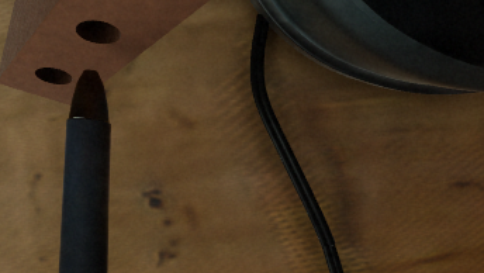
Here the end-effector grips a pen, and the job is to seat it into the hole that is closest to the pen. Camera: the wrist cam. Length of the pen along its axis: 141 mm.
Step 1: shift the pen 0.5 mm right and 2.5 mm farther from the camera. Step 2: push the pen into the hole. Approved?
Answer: Not yet. That move goes the wrong way. Tilt the pen's back end 6° left and 7° closer to the camera, pivoting on its leading end. Shift the pen 0.5 mm right and 2.5 mm closer to the camera. Then guide it straight in.
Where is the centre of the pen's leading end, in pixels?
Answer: [90, 70]
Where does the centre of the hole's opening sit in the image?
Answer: [98, 32]
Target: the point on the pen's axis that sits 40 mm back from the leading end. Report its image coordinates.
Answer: [83, 251]
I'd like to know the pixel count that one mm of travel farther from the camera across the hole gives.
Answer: 2.2
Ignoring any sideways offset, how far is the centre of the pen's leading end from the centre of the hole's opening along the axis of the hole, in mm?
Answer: 8.9 mm
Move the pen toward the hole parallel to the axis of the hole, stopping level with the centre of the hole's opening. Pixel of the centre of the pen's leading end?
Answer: [95, 37]
